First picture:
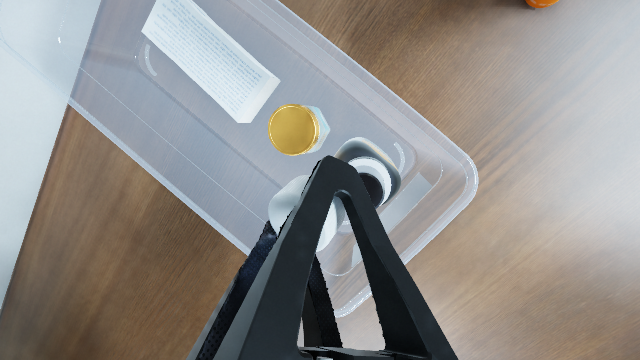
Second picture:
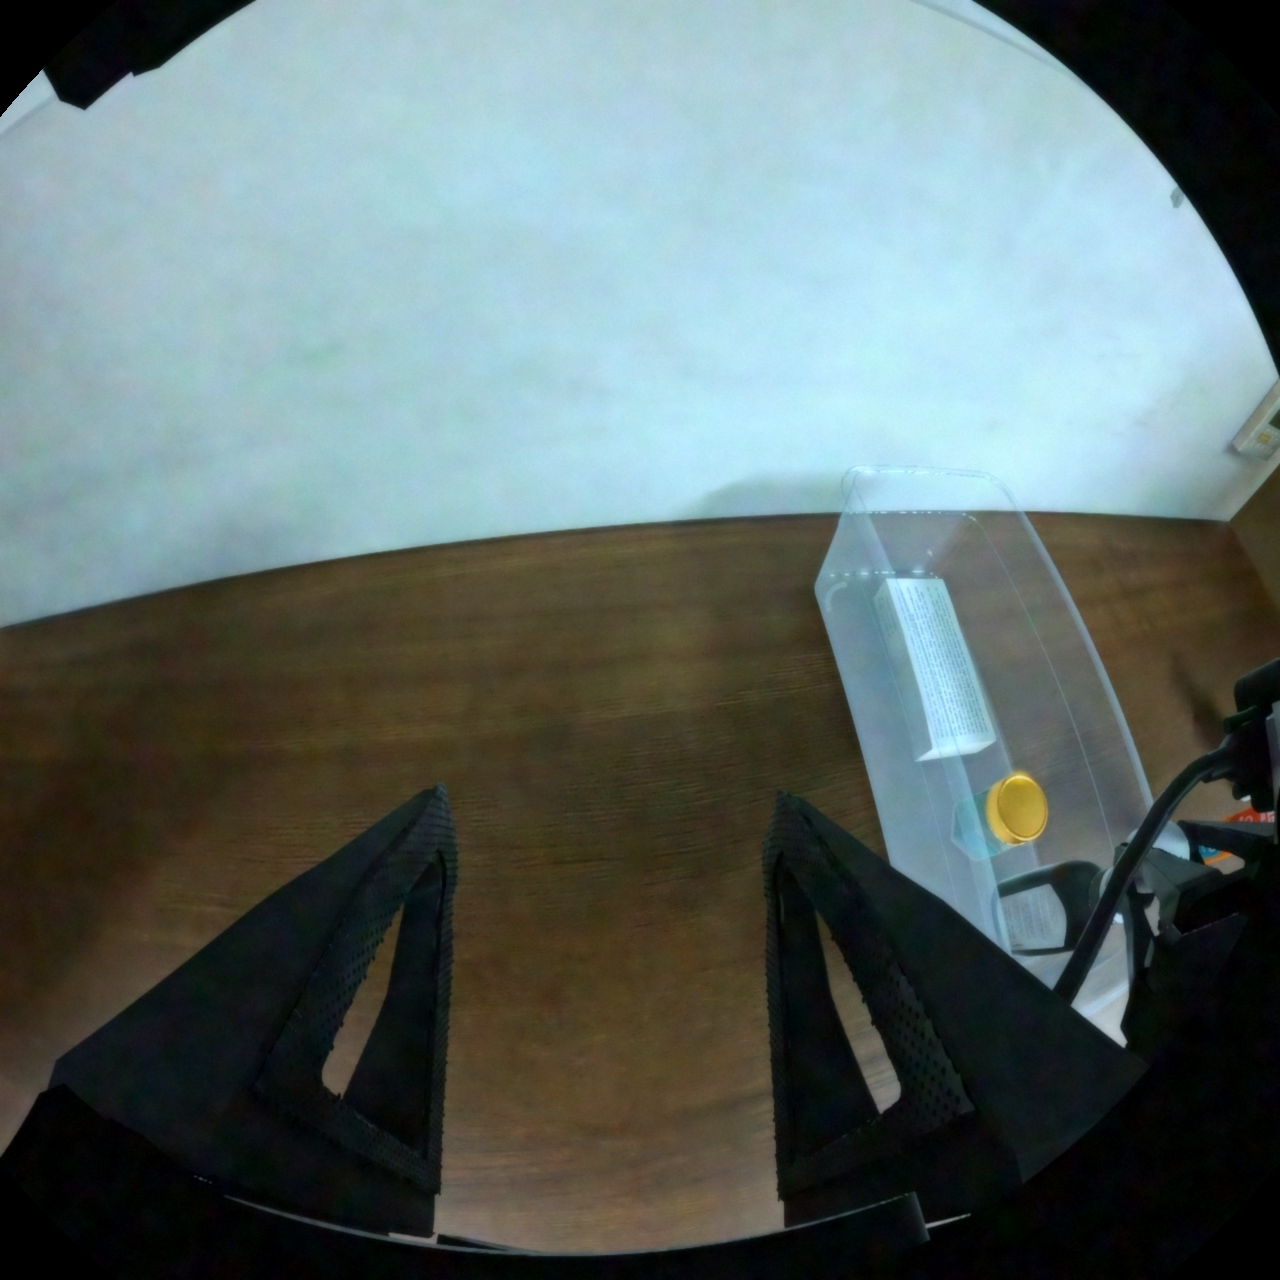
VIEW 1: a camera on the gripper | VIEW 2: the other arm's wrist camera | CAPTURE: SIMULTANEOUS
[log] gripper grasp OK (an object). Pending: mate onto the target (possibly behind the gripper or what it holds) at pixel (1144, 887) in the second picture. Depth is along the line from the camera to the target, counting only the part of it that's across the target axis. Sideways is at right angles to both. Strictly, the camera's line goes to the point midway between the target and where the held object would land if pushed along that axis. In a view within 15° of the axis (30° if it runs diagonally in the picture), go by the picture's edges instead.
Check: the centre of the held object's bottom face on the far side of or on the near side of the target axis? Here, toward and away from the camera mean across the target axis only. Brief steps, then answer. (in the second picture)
The second picture: leading end at (1147, 859), target at (1144, 887)
The first picture: leading end at (314, 204), target at (362, 192)
Let g be the gap along the axis, d the offset away from the second picture's camera, and s the offset downward in the second picture
s ≈ -12.4 mm
In the second picture it looks 3.1 mm out along the axis: 0.79 g + 0.62 d + 0.02 s = 3.1
In the first picture it looks 9.2 mm out along the axis: 0.26 g - 0.75 d + 0.61 s = 9.2
Solving: g = 17.1 mm, d = -16.4 mm
=> Near side

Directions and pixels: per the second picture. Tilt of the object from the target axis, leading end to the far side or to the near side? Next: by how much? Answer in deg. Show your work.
If it were straight, the object would be seen about 52° from end-on
It's seen about 29° from end-on
Its tail end leans 52 - 29 = 23° to the near side, so its leading end points to the far side
=> 23 degrees to the far side

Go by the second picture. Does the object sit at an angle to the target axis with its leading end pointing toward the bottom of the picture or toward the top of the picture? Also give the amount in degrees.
1 degree up

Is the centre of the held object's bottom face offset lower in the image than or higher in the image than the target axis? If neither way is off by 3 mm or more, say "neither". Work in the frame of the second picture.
Higher
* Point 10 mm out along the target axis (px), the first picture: (361, 197)
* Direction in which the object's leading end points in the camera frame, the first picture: [0.46, -0.46, 0.76]
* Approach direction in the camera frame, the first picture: [0.21, -0.21, 0.96]
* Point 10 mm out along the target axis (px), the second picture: (1159, 883)
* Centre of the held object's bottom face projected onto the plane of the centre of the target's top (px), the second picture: (1120, 867)
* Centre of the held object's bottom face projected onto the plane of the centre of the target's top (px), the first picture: (322, 194)
